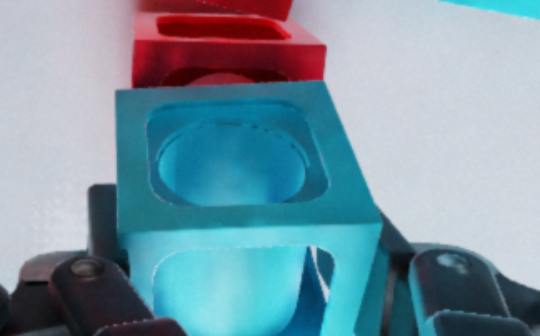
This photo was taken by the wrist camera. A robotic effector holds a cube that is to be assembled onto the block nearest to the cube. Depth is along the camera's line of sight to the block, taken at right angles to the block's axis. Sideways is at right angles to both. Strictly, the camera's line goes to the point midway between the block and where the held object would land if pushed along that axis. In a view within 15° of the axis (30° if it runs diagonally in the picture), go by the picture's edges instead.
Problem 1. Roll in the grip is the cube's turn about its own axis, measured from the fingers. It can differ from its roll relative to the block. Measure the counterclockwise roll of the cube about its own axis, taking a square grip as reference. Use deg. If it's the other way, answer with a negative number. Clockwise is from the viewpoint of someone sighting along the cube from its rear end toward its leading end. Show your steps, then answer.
Across its leading end, its midline runs from (116, 169) to (311, 161)
Square in the fingers, that would run from (116, 166) to (310, 163)
So it's rolled about 2° counterclockwise
So: +2
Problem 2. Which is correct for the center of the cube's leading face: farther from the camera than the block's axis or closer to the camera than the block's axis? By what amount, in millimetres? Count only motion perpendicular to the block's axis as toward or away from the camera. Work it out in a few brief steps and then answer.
Leading end at (213, 165), block at (224, 134)
Gap along the axis ≈ 10.8 mm
Pushed straight on, it lands at (208, 150)
Its miss has a component of 10.4 px farther from the camera
Scale that way ≈ 3.9 px/mm
Offset = 10.4 / 3.9 = 2.7 mm
So: farther, 2.7 mm
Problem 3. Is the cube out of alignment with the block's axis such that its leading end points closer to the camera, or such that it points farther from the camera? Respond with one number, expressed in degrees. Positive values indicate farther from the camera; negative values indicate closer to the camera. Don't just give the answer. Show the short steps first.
Leading end at (213, 165)
30 mm back along its center line: (234, 258)
If it were straight, that would be at (228, 216)
The difference has a component of 46.2 px farther from the camera
At about 4.63 px/mm, that's 46.2 / 4.63 = 10.0 mm
Its rear end leans asin(10.0 / 30) = 19° that way, so its leading end points closer to the camera
So: -19
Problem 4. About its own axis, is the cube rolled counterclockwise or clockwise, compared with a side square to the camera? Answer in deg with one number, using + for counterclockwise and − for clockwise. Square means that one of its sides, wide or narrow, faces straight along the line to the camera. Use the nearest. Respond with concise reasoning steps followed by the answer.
Across its leading end, its midline runs from (116, 169) to (311, 161)
Square to the camera, that would run from (119, 185) to (311, 143)
So it's rolled about 13° clockwise
So: -13
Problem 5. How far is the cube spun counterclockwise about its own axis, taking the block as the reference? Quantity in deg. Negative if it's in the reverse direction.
+2
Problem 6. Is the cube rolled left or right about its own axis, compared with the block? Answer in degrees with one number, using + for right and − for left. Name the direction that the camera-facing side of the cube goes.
-2
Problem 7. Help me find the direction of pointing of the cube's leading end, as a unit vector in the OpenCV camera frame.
[0.00, -0.60, 0.80]
